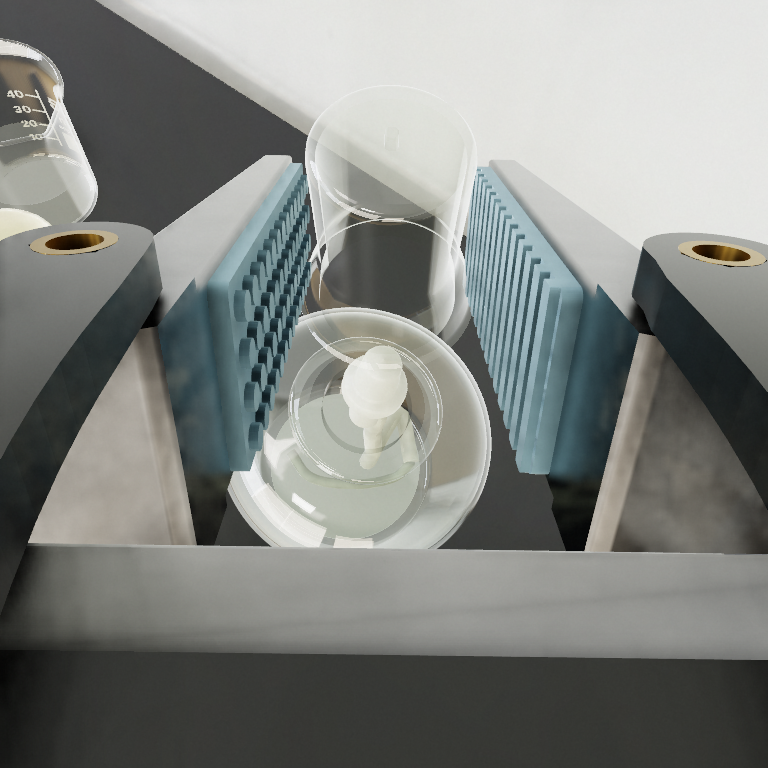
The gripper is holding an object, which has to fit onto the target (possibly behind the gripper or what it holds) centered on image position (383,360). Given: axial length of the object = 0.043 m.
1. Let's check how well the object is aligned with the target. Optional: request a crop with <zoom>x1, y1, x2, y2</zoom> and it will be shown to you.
<zoom>260, 240, 490, 470</zoom>
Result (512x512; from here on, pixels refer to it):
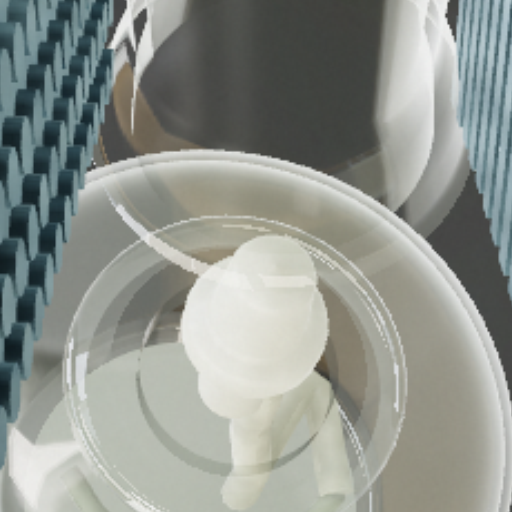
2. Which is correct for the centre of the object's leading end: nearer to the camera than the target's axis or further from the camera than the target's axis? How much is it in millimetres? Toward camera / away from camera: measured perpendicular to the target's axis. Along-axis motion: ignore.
nearer, 1.2 mm
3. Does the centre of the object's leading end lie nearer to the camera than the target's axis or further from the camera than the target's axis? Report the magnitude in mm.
nearer, 1.2 mm
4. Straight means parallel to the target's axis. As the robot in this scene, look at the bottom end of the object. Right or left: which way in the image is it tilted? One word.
right
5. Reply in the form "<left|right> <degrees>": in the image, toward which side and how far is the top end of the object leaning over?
left 7
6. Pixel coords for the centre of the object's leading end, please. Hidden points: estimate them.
[283, 117]
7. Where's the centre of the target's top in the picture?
[275, 268]
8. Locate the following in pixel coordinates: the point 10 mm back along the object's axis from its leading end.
[284, 56]
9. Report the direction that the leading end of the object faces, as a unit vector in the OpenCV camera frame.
[-0.01, 0.37, 0.93]
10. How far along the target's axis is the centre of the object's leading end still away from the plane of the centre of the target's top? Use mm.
33.1 mm
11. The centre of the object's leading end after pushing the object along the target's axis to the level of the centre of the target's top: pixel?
[238, 266]
